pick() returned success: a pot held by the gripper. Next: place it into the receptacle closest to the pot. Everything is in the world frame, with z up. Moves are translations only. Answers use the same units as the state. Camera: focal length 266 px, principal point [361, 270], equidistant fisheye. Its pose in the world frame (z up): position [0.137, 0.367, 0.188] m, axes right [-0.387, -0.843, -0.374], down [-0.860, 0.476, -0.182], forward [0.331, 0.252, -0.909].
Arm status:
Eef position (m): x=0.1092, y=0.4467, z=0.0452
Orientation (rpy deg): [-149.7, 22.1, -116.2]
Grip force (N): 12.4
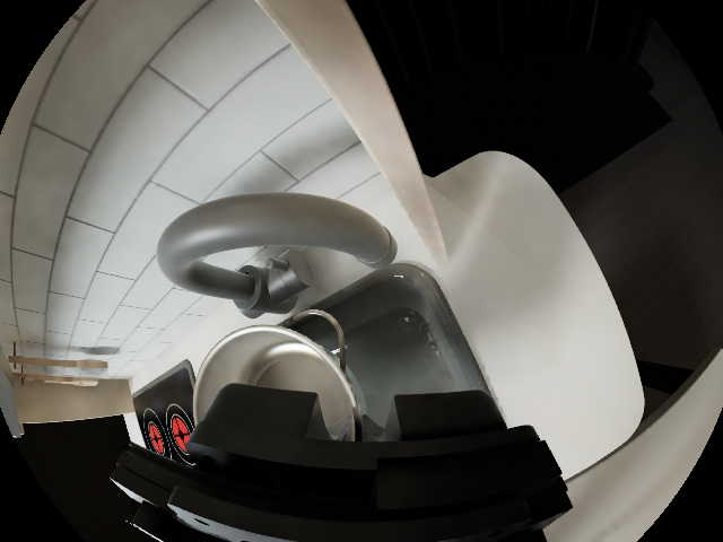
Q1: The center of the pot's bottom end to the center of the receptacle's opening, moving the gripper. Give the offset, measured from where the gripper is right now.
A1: x=-0.0154, y=-0.0114, z=-0.0166

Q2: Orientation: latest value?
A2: [-149.7, 22.1, -116.2]

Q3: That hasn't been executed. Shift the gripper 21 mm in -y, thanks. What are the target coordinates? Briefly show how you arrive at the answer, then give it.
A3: Now at x=0.1092, y=0.4467, z=0.0452
Move by x=0.0000, y=-0.0210, z=0.0000
x: 0.1092 + 0.0000 = 0.1092
y: 0.4467 - 0.0210 = 0.4257
z: 0.0452 + 0.0000 = 0.0452
Final answer: x=0.1092, y=0.4257, z=0.0452
